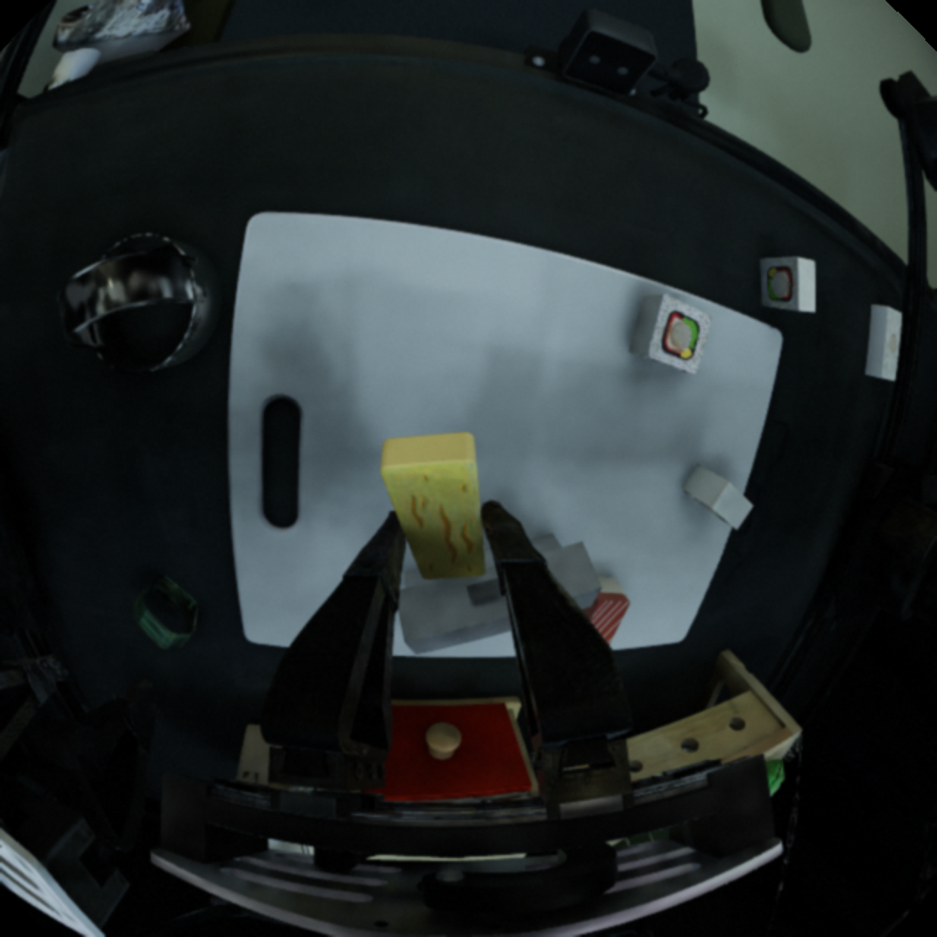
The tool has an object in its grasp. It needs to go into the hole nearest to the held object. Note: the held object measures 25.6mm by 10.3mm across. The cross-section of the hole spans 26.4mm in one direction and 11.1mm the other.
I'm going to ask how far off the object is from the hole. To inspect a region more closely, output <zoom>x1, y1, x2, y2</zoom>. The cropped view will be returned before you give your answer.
<zoom>350, 380, 640, 670</zoom>
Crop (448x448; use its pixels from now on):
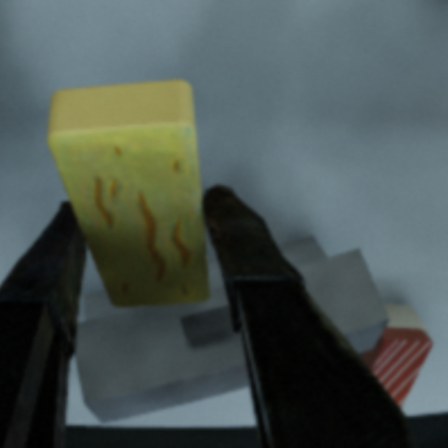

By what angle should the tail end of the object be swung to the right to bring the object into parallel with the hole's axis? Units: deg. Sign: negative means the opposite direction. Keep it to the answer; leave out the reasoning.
0

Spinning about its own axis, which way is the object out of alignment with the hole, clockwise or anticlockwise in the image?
It's out clockwise.

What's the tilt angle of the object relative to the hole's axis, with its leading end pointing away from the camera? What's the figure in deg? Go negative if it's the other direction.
-1

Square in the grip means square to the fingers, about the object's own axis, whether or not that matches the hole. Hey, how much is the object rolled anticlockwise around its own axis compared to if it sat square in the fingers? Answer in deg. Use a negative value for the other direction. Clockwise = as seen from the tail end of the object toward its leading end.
1

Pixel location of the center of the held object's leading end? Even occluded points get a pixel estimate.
[160, 288]

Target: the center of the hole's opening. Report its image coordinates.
[226, 322]

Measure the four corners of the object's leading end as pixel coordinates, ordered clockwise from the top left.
[113, 273], [206, 267], [209, 302], [113, 308]

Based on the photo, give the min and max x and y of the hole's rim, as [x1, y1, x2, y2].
[179, 295, 272, 350]

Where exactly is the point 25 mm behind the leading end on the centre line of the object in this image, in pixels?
[150, 244]

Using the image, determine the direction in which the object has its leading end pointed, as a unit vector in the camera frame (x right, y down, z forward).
[0.07, 0.60, 0.80]

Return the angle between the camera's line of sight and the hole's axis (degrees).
20

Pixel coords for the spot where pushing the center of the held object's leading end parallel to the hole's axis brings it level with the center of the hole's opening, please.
[171, 328]
